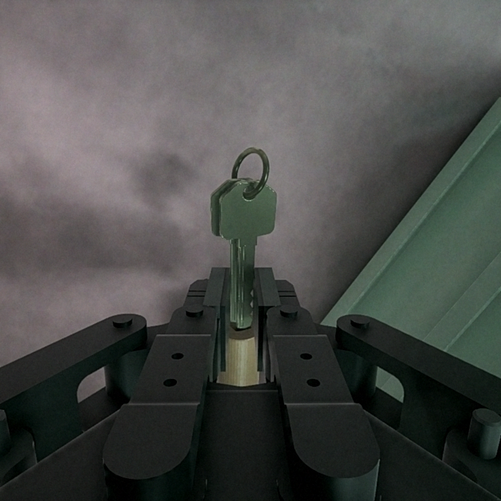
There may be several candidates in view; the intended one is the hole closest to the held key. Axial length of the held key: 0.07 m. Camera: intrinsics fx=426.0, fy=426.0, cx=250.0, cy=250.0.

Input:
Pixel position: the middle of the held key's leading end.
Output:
(240,324)
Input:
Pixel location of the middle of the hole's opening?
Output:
(239,325)
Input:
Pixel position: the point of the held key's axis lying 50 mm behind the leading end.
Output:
(242,208)
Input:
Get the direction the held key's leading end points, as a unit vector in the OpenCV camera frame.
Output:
[-0.03, 0.88, 0.47]
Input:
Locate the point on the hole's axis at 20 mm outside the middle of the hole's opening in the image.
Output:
(241,285)
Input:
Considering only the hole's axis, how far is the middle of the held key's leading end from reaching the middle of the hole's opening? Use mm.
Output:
6.9 mm
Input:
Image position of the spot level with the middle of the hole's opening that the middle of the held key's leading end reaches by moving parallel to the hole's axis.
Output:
(239,338)
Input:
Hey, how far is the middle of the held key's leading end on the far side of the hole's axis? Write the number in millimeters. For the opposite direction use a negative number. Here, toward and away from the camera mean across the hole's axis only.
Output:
-8.4
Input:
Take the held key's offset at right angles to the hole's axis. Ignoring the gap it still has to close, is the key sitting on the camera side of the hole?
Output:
Yes
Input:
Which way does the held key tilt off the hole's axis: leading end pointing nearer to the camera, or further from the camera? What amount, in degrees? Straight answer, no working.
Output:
further, 1 degree
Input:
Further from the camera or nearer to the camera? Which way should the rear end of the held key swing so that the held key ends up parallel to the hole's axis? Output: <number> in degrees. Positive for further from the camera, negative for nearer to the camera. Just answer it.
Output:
1
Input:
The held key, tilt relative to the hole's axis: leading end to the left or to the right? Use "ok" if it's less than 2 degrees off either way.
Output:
ok
